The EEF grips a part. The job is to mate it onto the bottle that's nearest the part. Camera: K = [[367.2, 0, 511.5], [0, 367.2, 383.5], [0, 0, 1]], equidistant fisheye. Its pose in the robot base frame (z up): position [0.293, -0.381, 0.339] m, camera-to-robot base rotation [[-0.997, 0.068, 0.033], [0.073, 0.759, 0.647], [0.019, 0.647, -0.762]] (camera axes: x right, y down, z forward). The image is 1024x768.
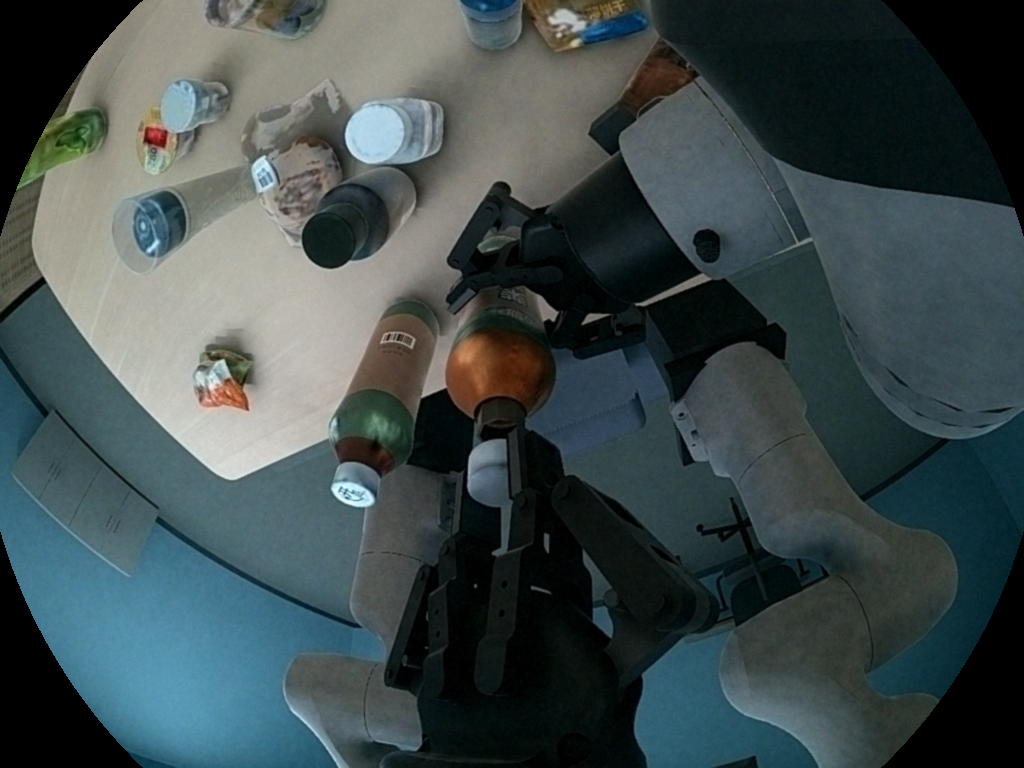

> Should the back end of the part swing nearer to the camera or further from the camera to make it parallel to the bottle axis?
Further

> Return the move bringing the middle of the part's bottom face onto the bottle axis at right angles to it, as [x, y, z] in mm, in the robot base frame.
[-0.1, 0.2, 0.0]

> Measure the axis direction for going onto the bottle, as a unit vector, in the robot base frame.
[0.00, 0.00, -1.00]

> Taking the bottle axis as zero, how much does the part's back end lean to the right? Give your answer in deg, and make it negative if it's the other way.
1

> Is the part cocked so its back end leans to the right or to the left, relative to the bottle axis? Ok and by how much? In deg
1° right
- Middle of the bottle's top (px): (500, 434)
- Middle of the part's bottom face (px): (500, 460)
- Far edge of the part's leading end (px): (500, 480)
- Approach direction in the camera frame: [-0.02, -0.65, 0.76]
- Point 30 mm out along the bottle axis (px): (500, 485)
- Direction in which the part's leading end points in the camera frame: [-0.05, -0.59, 0.81]
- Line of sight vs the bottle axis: 48°
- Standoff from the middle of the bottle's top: 16 mm
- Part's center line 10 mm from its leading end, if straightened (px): (500, 477)
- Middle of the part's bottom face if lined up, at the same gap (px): (500, 460)
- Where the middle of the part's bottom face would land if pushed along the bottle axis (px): (500, 434)
